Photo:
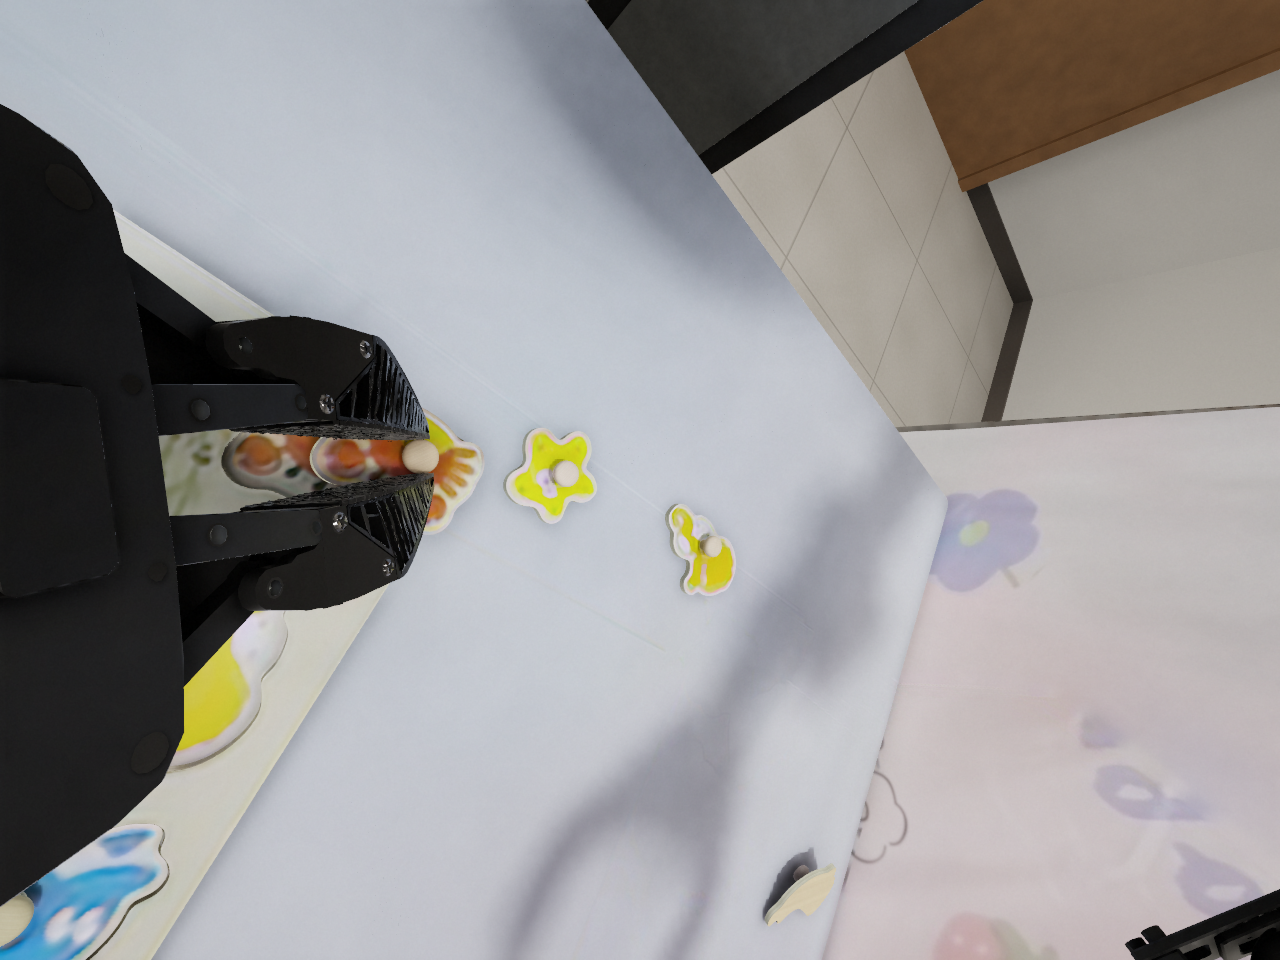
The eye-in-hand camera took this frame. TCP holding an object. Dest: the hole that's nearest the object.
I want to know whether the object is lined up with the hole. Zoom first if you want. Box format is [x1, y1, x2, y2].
[40, 90, 590, 640]
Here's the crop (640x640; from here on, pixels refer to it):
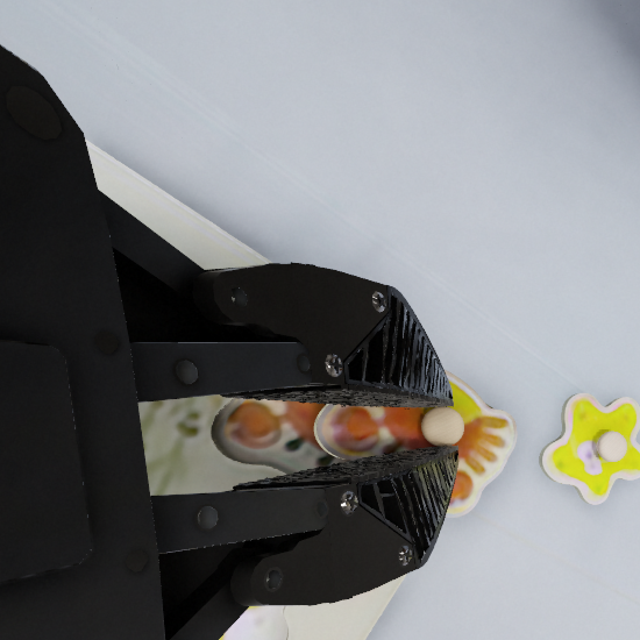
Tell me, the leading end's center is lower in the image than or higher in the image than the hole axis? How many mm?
0.4 mm higher
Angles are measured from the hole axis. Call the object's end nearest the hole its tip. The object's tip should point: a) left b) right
b
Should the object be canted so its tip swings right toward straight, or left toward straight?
Right
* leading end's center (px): (423, 430)
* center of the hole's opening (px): (336, 431)
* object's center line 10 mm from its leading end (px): (434, 430)
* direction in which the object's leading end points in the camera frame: [-0.69, -0.02, 0.72]
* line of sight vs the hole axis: 6°
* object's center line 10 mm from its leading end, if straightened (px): (430, 430)
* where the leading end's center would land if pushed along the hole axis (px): (416, 431)
